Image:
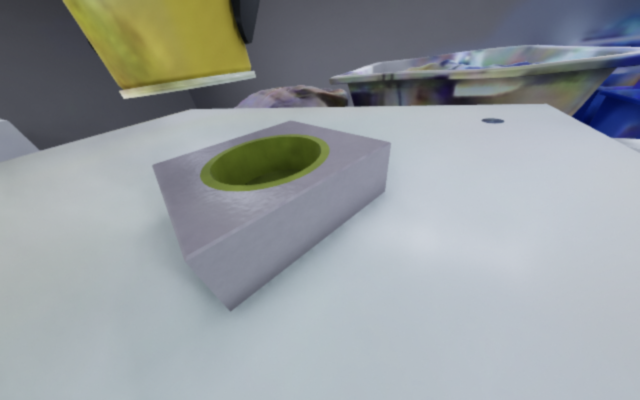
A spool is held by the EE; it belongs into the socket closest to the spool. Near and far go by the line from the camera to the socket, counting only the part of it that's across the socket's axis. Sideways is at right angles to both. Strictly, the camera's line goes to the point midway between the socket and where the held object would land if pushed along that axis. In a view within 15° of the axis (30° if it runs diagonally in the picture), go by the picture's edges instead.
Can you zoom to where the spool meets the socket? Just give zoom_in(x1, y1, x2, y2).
zoom_in(110, 0, 420, 310)
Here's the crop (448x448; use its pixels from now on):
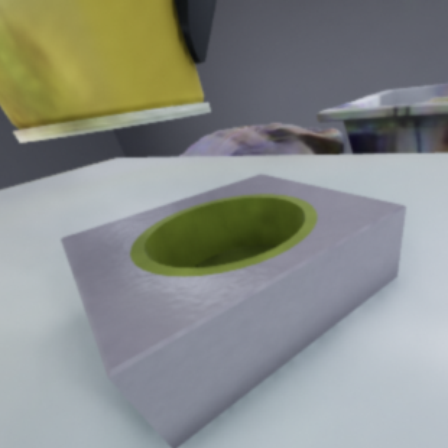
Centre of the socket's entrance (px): (227, 224)
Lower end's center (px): (126, 125)
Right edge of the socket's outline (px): (298, 205)
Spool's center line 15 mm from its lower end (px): (85, 33)
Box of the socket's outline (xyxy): [144, 197, 305, 267]
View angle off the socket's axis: 69°
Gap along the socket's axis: 24.5 mm
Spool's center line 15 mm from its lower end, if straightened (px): (85, 33)

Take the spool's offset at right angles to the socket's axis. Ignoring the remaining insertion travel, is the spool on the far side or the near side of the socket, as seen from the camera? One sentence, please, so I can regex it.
It is on the far side.

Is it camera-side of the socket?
No.

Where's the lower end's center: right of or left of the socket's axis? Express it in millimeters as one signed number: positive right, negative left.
-14.3

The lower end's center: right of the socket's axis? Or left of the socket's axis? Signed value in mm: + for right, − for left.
-14.3
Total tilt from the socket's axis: 2°
